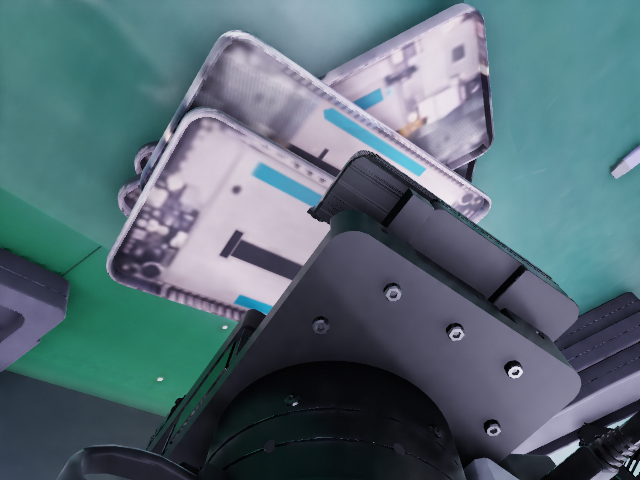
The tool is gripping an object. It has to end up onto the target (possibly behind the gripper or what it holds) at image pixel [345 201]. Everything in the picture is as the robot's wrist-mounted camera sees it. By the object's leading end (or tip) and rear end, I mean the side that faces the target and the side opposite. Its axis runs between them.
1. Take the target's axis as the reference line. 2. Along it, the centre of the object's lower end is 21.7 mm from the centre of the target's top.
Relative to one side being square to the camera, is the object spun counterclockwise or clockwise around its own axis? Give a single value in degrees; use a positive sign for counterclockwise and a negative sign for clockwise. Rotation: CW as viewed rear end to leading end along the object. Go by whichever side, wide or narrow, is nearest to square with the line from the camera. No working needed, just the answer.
34
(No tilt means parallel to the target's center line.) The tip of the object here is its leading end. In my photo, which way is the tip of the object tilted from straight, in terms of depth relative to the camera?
Away from the camera
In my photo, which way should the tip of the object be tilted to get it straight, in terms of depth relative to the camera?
Toward the camera
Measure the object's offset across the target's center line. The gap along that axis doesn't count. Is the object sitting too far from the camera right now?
Yes
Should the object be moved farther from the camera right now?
No
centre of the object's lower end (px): (325, 266)
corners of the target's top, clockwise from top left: (231, 23), (498, 204), (403, 293), (131, 198)
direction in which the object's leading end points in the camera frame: [-0.26, -0.54, 0.80]
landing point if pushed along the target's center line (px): (312, 235)
